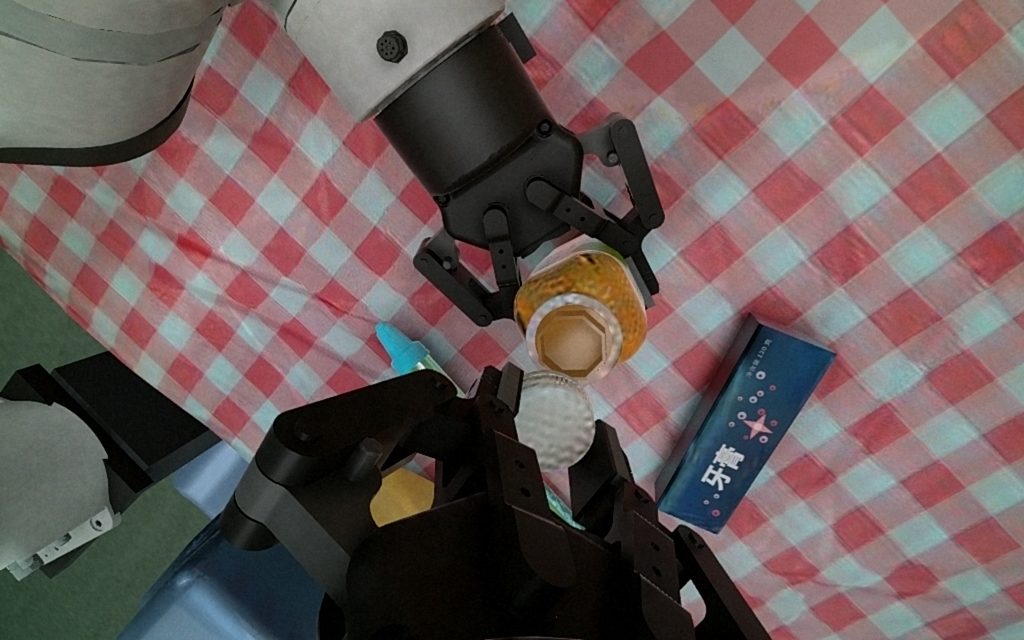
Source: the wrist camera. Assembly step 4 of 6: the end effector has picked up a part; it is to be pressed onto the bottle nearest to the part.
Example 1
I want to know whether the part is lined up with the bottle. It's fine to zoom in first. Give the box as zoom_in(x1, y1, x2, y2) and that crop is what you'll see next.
zoom_in(410, 210, 660, 460)
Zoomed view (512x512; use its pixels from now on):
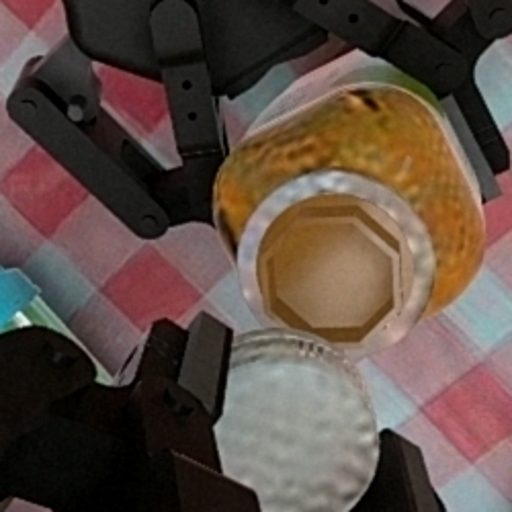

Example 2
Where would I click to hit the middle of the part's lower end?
[277, 416]

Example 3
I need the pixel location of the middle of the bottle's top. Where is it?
[330, 284]

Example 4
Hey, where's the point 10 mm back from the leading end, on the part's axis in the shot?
[278, 441]

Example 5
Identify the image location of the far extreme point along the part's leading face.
[255, 498]

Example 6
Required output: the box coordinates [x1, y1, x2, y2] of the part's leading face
[183, 327, 372, 500]

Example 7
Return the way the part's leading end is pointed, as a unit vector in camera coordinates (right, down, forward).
[0.05, -0.27, 0.96]

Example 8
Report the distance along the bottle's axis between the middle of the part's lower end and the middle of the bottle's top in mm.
24 mm

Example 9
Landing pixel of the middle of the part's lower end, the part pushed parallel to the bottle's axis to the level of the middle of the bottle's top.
[292, 366]

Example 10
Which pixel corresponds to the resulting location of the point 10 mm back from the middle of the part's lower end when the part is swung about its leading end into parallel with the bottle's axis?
[270, 440]

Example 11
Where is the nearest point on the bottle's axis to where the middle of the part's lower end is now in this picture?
[319, 326]

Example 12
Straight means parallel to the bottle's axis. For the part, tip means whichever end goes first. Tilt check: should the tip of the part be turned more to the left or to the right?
right

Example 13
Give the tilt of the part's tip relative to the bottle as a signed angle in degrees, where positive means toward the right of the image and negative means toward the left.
-7.9°

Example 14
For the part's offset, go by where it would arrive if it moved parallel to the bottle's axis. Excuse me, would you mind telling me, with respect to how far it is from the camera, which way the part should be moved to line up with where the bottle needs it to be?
Nearer the camera
